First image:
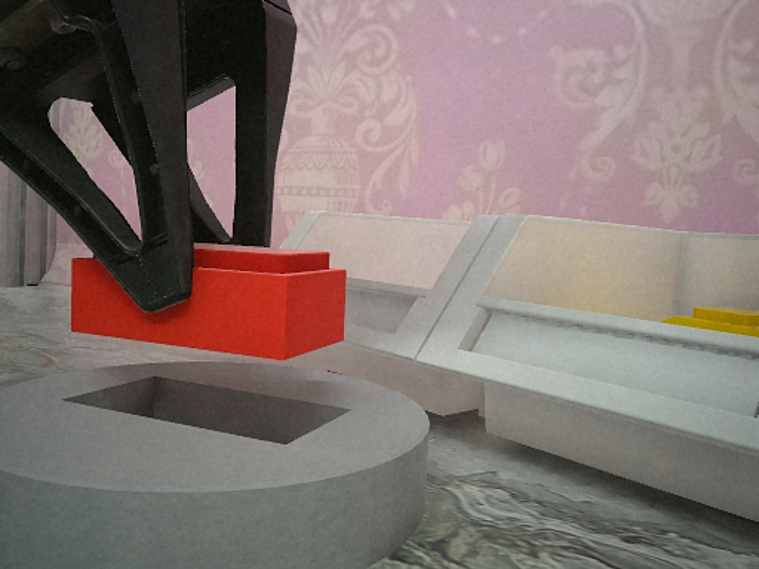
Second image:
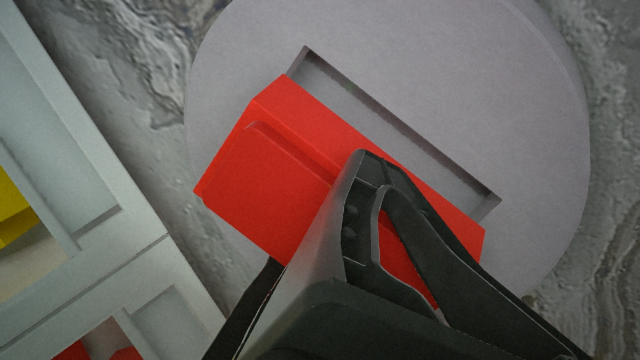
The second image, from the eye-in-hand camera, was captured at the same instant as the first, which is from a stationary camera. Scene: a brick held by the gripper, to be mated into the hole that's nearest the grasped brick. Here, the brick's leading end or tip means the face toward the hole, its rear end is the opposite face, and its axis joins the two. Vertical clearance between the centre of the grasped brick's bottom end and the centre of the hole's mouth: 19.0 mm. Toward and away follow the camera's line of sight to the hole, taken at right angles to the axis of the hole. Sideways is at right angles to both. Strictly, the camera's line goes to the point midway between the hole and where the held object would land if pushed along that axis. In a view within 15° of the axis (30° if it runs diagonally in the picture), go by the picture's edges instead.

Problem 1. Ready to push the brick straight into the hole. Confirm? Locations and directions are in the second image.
Yes. It's lined up and straight, so push it straight in.
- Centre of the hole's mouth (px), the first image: (209, 404)
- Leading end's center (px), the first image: (209, 336)
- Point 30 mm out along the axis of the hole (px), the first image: (213, 294)
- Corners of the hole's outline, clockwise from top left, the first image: (59, 400), (154, 375), (352, 409), (285, 445)
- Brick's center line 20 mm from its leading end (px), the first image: (211, 261)
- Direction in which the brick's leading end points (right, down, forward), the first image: [-0.05, 0.99, 0.09]
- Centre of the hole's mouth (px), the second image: (366, 166)
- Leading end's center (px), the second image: (349, 193)
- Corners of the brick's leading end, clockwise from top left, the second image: (282, 72), (486, 230), (410, 301), (225, 159)
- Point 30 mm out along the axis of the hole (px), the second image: (334, 218)
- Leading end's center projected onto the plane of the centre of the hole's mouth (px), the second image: (369, 162)
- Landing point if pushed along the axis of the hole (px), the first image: (206, 406)
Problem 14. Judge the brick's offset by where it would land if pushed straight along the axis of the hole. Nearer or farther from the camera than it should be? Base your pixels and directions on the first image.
nearer
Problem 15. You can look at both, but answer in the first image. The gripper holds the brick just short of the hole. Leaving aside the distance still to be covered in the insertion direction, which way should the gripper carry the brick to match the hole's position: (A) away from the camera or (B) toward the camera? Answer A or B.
A
